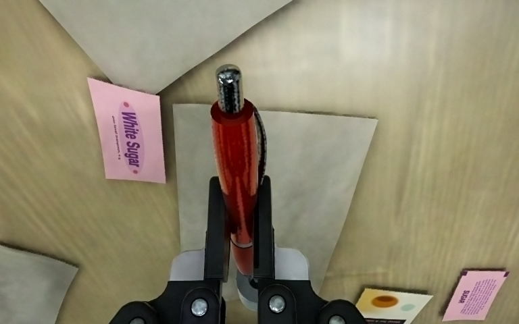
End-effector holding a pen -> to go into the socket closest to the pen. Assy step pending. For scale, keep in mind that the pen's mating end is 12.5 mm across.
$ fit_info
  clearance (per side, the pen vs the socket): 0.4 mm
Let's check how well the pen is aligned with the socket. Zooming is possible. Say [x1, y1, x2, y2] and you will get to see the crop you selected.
[210, 220, 310, 320]
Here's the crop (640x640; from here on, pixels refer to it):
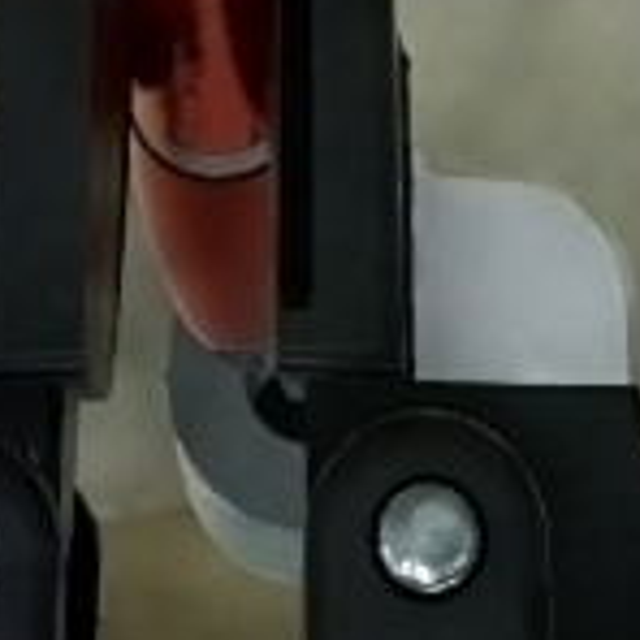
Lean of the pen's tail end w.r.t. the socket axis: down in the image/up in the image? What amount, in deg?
6 degrees up
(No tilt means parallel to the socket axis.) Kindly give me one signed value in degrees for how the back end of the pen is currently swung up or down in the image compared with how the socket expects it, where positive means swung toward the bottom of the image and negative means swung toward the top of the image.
-6°
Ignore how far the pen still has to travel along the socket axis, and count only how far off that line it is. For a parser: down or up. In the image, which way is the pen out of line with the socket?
down
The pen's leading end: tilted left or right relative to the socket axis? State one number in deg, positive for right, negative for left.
1
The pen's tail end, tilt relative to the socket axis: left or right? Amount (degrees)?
1 degree left
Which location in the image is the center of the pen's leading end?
(244, 349)
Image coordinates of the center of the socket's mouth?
(314, 369)
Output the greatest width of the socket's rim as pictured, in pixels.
148
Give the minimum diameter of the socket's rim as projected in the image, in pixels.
142
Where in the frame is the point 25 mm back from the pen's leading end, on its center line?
(234, 242)
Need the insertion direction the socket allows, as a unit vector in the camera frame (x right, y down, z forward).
[-0.01, 0.51, 0.86]
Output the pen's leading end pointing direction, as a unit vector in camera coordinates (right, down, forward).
[0.01, 0.61, 0.79]
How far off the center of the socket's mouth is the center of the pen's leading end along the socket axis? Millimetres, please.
Hard to tell when looking along the axis: about 5 to 27 mm. A look from the side would settle it.
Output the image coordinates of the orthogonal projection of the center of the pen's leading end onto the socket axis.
(315, 339)
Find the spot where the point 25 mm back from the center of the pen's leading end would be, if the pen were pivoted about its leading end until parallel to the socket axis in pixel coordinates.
(239, 278)
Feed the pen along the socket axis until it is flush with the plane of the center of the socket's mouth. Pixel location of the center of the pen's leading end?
(247, 378)
